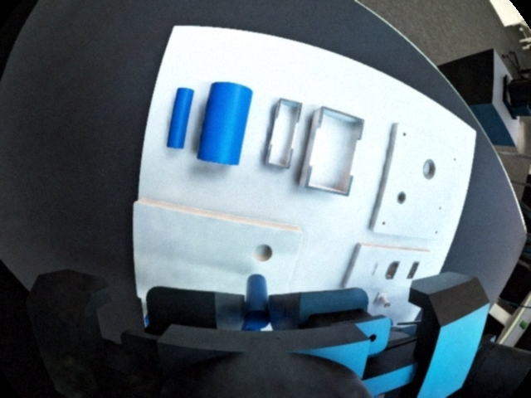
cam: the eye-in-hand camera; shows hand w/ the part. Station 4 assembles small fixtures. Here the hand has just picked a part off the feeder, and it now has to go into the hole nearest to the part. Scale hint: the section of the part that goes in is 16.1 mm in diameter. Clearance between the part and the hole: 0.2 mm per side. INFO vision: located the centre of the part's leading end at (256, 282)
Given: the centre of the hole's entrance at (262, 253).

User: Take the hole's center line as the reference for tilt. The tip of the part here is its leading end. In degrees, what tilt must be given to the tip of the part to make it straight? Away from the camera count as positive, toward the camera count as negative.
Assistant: -5°
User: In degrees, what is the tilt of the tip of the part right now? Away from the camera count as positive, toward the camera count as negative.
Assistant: +5°
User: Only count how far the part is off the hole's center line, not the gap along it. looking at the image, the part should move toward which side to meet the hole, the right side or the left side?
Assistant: the right side
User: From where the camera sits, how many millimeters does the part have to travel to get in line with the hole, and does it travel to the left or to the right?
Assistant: 7 mm, to the right
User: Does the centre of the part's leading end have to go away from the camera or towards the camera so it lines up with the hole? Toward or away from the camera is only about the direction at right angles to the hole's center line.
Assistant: Towards
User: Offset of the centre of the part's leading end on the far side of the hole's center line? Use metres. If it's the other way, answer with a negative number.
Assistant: 0.016
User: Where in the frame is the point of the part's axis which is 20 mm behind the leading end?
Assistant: (256, 295)
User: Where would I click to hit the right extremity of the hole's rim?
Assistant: (272, 252)
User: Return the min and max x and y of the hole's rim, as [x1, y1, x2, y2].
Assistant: [252, 244, 272, 261]
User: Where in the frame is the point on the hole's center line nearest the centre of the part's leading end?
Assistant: (264, 264)
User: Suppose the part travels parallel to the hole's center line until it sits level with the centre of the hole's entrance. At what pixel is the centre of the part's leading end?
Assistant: (255, 270)
